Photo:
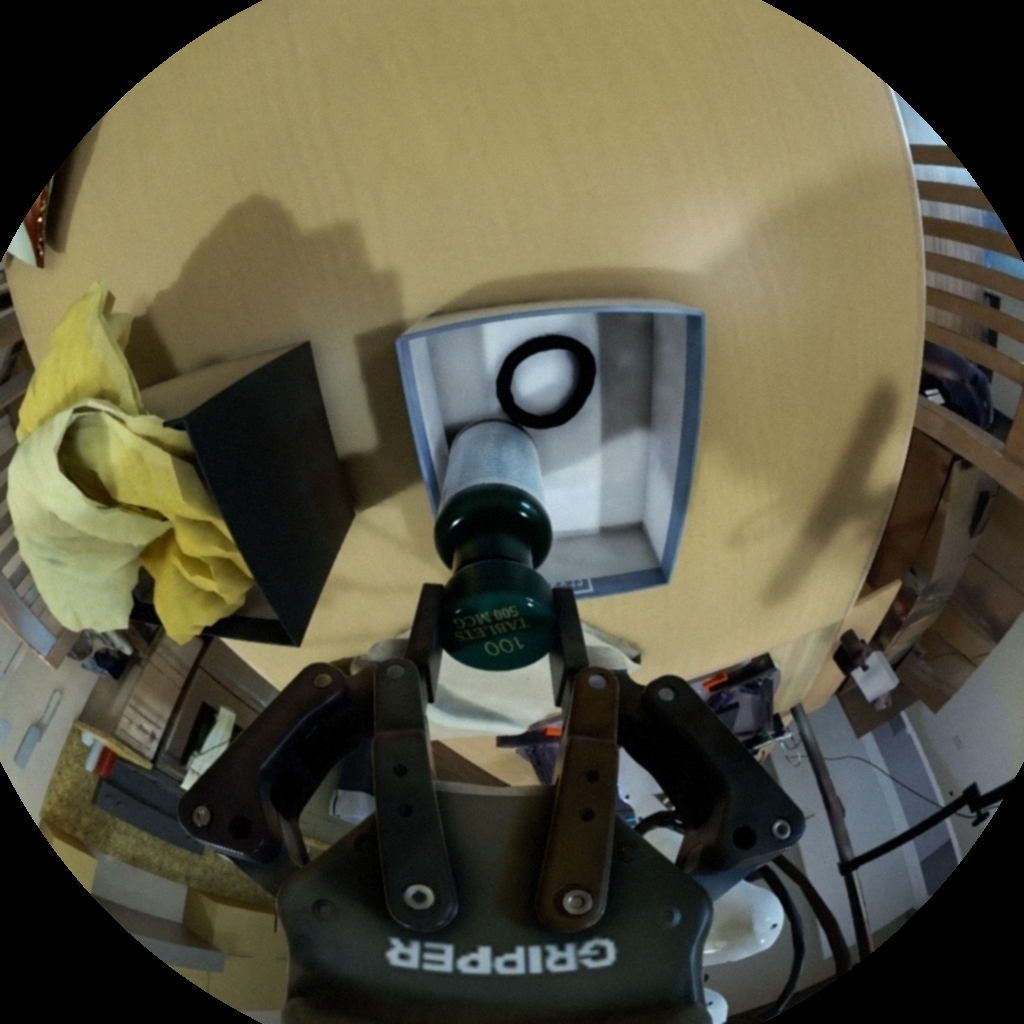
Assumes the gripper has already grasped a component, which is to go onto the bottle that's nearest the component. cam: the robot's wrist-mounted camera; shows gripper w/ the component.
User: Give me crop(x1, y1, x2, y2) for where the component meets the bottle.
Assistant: crop(410, 530, 590, 710)
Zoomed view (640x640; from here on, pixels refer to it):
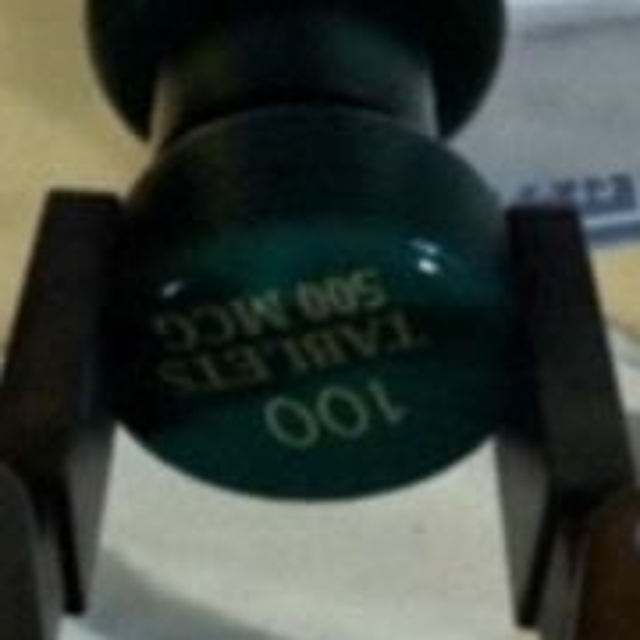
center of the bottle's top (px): (294, 197)
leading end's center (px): (310, 254)
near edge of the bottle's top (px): (293, 86)
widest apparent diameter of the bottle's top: 296 px
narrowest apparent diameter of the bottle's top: 204 px
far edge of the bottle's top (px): (294, 293)
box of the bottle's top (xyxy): [147, 88, 442, 292]
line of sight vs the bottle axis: 46°
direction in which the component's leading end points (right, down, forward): [-0.03, -0.53, 0.85]
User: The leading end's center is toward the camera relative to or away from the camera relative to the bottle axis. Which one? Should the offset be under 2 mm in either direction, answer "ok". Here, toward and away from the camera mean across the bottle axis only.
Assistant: ok
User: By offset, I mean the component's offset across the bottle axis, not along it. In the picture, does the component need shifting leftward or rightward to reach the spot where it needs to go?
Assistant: It needs shifting leftward.
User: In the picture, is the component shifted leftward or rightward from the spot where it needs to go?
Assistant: It's shifted rightward.
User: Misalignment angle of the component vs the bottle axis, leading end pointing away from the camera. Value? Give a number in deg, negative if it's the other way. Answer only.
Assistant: 4
